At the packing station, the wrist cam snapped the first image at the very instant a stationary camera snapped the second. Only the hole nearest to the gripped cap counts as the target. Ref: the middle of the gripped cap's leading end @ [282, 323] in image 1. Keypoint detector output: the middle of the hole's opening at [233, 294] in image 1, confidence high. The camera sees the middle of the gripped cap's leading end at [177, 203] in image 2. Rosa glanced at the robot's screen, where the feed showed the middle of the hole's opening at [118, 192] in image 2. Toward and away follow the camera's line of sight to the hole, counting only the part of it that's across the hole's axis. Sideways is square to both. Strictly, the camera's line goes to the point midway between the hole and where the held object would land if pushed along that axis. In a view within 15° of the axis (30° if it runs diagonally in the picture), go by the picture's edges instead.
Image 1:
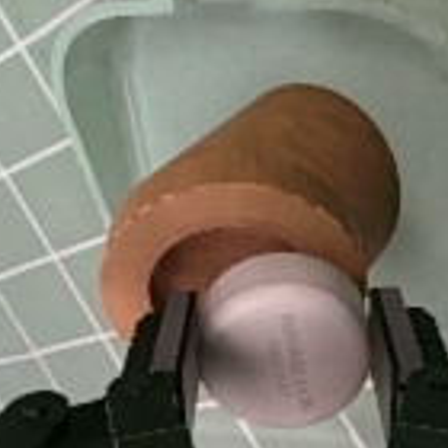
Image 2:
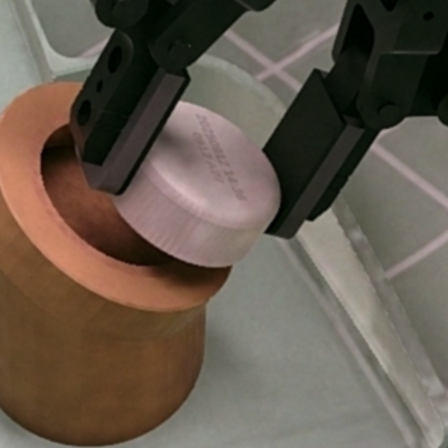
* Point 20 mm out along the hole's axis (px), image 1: [231, 353]
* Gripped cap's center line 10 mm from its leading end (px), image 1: [283, 348]
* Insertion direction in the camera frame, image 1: [0.00, -0.55, 0.84]
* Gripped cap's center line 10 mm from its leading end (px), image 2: [197, 175]
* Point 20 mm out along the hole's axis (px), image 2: [161, 143]
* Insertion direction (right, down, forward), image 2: [-0.52, 0.58, 0.62]
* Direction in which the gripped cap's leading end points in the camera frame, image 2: [-0.49, 0.69, 0.53]
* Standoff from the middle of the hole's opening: 6.2 mm
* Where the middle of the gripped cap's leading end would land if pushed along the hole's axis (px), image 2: [163, 218]
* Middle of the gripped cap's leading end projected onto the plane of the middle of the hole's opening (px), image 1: [282, 306]

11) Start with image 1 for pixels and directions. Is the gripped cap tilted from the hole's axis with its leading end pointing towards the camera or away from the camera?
Away

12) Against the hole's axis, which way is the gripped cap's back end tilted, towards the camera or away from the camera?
Towards

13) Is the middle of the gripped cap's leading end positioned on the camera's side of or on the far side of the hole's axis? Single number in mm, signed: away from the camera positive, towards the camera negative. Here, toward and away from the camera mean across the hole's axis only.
4.2

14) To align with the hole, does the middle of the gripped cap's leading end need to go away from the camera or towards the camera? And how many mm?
4.2 mm towards

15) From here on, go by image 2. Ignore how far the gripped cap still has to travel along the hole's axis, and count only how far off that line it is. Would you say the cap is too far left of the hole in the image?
No
